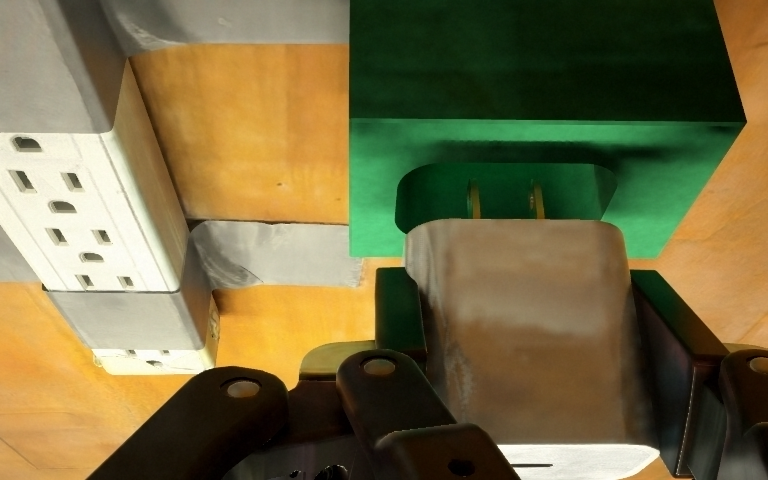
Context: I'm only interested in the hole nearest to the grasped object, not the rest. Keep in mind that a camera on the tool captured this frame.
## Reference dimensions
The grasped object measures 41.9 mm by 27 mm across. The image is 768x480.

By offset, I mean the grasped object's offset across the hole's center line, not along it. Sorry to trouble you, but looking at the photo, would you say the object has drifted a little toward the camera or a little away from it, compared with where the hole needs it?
toward
